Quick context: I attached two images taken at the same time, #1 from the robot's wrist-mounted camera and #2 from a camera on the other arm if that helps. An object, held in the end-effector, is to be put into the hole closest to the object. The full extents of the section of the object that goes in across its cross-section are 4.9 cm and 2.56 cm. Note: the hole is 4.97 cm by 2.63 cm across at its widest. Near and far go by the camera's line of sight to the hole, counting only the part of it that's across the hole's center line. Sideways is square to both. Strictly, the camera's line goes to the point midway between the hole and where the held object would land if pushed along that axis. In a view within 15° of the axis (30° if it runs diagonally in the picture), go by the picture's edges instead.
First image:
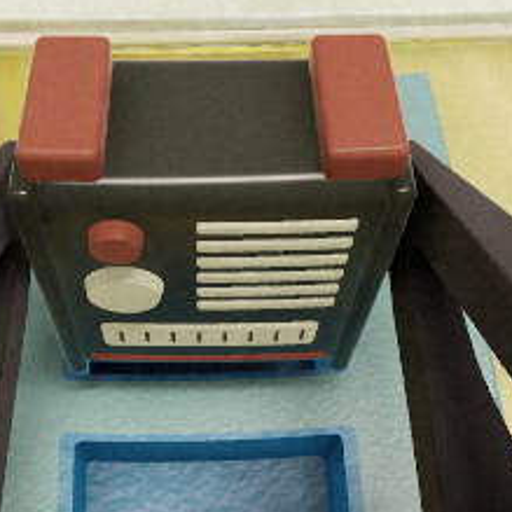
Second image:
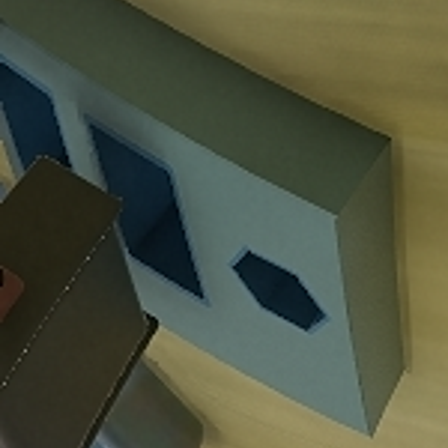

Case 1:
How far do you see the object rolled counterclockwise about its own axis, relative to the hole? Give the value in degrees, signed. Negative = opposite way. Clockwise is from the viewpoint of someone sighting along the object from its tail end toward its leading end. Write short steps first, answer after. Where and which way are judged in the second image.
Across its leading end, its midline runs from (66, 218) to (144, 263)
Matched to the hole, that would run from (67, 219) to (144, 262)
So it's rolled about 1° clockwise
So: -1
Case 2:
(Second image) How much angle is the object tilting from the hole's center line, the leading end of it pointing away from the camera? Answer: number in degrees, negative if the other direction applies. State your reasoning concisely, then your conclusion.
If it were straight, the object would be seen about 69° from end-on
It's seen about 66° from end-on
Its tail end leans 69 - 66 = 3° closer to the camera, so its leading end points farther from the camera
So: 3
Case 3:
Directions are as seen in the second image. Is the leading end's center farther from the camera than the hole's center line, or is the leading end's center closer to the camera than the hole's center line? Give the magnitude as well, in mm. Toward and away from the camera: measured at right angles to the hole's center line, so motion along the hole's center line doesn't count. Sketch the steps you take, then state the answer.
The second image: leading end at (104, 241), hole at (147, 217)
The first image: leading end at (207, 315), hole at (204, 311)
Let g be the gap along the axis, d the offset away from the second image's camera, and s the offset downward in the second image
s ≈ -4.4 mm
In the second image it looks 12.3 mm out along the axis: 0.91 g + 0.4 d = 12.3
In the first image it looks 0.7 mm across the axis (right is positive): 0.88 d + 0.47 s = 0.7
Solving: g = 12.1 mm, d = 3.1 mm
So: 3.1 mm farther
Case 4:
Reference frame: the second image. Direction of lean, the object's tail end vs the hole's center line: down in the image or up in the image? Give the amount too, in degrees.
3° down
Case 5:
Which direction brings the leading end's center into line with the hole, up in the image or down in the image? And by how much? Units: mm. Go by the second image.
4.4 mm down
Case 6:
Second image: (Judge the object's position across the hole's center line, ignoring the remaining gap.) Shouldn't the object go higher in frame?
No
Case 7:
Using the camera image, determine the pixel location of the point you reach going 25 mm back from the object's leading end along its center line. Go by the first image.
(209, 249)
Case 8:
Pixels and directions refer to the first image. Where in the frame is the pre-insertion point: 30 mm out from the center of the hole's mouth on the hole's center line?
(209, 248)
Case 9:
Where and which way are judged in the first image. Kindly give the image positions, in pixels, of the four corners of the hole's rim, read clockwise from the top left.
(82, 253), (321, 249), (335, 367), (76, 373)
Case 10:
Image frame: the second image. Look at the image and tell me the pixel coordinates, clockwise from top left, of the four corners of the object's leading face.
(45, 148), (125, 195), (162, 320), (87, 278)
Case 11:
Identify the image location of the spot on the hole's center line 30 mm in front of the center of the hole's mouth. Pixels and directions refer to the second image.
(79, 303)
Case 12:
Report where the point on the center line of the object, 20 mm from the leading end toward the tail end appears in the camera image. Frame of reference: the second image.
(62, 301)
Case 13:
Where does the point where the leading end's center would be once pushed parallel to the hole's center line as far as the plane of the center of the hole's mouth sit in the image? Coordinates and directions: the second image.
(131, 208)
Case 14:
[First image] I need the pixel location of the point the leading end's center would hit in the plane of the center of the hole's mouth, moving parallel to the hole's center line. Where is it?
(206, 336)
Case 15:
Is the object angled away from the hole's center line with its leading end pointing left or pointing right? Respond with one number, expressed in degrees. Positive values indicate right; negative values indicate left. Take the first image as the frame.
1
